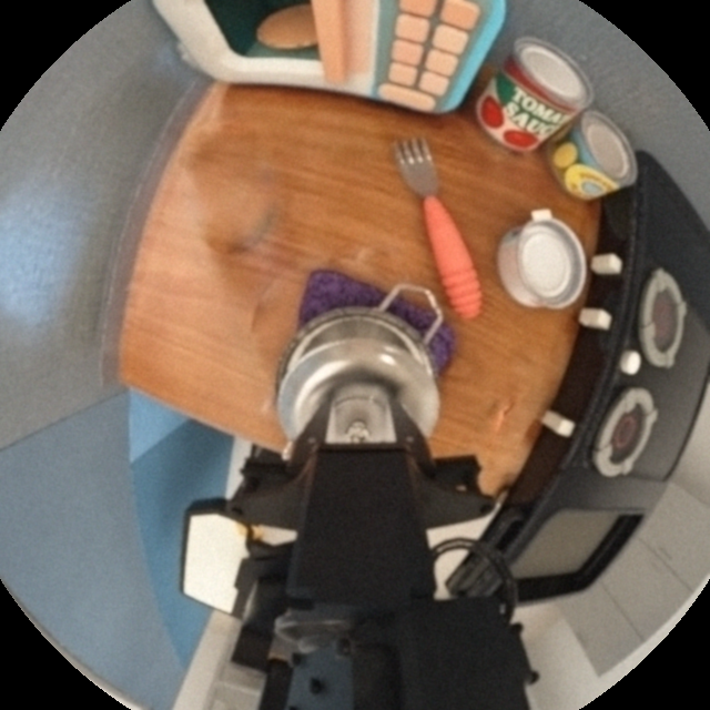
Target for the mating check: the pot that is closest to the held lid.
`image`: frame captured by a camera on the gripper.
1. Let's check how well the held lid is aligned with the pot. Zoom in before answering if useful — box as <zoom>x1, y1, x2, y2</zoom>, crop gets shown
<zoom>200, 190, 550, 540</zoom>
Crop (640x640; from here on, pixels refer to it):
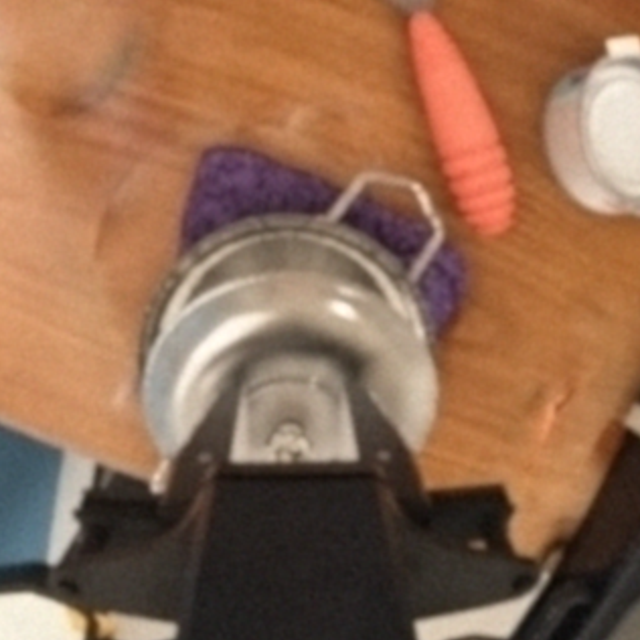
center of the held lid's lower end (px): [289, 410]
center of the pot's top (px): [286, 371]
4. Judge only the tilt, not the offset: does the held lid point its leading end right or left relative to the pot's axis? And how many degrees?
0 degrees
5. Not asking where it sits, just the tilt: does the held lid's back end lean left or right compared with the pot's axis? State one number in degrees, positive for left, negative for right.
0
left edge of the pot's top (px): [136, 370]
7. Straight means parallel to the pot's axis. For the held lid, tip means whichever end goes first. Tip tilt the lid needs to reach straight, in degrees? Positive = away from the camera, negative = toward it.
+14°
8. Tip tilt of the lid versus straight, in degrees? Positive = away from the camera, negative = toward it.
-14°
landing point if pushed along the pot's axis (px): [289, 398]
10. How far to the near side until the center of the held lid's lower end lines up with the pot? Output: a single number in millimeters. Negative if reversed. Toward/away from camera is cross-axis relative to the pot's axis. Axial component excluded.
9.5
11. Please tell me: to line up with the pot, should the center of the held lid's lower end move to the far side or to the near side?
near side
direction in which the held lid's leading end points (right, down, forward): [0.01, -0.40, 0.91]
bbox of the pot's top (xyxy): [139, 217, 432, 503]
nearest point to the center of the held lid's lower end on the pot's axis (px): [285, 382]
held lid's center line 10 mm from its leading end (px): [289, 429]
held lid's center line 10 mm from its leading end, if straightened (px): [289, 422]
